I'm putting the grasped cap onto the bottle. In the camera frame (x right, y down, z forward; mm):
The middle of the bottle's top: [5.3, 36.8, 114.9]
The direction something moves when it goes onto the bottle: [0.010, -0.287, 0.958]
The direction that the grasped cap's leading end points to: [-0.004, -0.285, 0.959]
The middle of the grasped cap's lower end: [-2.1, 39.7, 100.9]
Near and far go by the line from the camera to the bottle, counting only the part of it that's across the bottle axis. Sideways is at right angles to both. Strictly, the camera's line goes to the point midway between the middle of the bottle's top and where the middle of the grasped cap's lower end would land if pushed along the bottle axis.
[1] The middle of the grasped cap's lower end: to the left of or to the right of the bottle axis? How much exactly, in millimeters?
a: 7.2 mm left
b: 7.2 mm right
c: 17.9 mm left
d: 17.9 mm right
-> a
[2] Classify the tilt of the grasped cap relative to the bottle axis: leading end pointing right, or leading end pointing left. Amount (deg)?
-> 0.8° left
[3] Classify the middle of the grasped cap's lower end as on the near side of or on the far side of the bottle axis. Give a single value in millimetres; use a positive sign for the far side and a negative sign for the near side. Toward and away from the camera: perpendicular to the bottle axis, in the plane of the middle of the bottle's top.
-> -1.3
